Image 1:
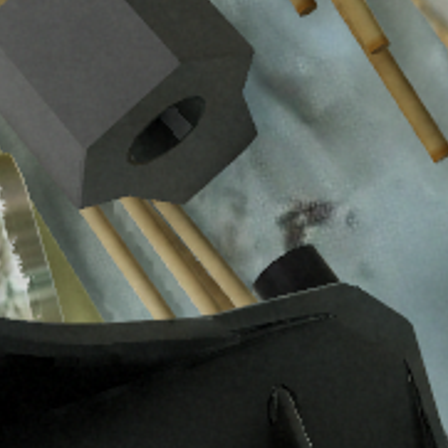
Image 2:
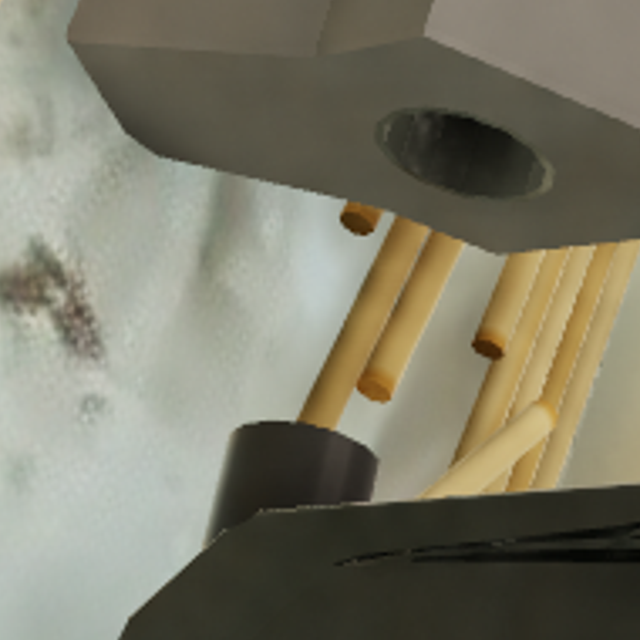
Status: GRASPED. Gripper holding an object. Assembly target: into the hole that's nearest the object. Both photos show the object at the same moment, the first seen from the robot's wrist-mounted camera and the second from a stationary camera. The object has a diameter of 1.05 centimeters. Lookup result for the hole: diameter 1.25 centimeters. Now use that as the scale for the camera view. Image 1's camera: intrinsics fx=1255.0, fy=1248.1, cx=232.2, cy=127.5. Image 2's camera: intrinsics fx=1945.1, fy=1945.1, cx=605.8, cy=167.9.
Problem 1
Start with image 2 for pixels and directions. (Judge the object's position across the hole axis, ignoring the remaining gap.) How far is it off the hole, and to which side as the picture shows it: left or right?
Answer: 4.5 mm to the left

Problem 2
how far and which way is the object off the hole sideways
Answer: 4.5 mm left

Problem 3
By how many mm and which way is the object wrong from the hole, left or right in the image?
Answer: 4.5 mm left

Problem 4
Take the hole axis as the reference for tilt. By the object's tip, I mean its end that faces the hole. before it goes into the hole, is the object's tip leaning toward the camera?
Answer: no

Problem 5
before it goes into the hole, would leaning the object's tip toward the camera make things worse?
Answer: no

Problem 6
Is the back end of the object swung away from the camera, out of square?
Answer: No

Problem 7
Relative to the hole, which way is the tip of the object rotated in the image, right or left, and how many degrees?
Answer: Left, 5 degrees

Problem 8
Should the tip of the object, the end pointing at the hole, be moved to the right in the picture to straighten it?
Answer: Yes
